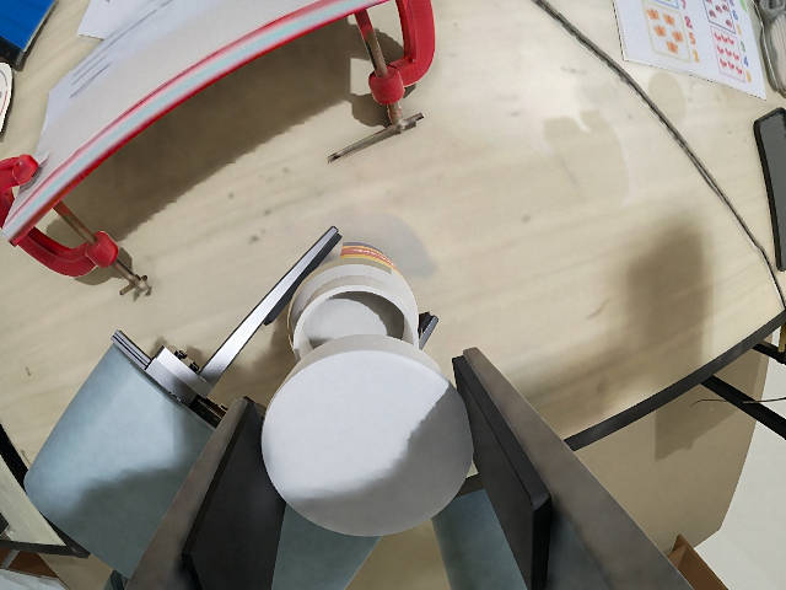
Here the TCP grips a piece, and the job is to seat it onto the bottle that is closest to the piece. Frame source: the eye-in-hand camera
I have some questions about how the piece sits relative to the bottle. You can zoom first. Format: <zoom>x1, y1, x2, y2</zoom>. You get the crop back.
<zoom>220, 260, 550, 590</zoom>
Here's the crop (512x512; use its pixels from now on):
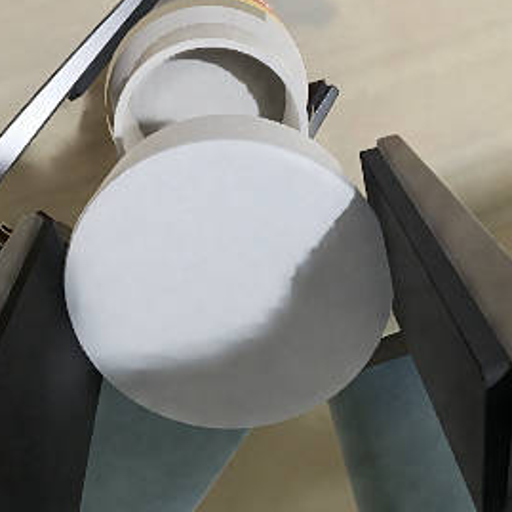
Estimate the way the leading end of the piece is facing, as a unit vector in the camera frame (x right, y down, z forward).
[-0.06, -0.07, 1.00]
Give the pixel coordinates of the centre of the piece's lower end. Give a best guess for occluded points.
(228, 253)
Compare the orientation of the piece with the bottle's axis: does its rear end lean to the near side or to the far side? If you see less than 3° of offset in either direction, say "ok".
Near side
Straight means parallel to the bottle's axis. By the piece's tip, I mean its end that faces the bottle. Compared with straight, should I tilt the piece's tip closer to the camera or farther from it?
Closer to the camera.
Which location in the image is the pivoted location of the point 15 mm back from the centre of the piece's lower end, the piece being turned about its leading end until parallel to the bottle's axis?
(233, 302)
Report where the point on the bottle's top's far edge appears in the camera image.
(216, 221)
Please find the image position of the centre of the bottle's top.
(211, 134)
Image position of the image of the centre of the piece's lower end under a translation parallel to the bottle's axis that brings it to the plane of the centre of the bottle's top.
(222, 167)
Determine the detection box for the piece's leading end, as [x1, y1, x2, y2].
[88, 115, 368, 370]
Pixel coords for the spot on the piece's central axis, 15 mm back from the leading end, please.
(229, 289)
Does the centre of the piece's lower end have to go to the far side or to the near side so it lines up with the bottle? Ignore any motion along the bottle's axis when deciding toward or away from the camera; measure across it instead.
Near side
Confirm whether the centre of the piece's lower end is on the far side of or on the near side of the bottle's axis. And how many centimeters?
Far side, 0.86 cm
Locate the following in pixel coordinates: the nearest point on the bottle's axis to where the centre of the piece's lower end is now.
(214, 213)
